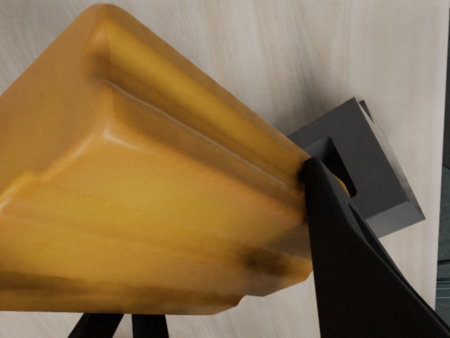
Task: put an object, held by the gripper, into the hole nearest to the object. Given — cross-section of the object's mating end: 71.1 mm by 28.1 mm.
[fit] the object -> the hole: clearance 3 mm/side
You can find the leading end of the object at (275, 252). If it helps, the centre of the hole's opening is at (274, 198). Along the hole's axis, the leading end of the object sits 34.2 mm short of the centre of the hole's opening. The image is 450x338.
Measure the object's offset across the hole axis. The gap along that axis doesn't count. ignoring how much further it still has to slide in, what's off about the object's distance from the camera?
it's too close
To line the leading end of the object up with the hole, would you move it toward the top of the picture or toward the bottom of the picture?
up
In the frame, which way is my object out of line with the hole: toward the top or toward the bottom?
bottom
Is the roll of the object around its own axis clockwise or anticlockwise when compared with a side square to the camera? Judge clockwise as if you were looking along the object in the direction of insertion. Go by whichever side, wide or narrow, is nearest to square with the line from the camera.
anticlockwise
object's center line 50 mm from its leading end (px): (188, 228)
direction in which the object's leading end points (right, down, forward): [0.59, 0.31, 0.75]
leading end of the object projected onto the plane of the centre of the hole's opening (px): (311, 263)
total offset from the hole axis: 0.0377 m
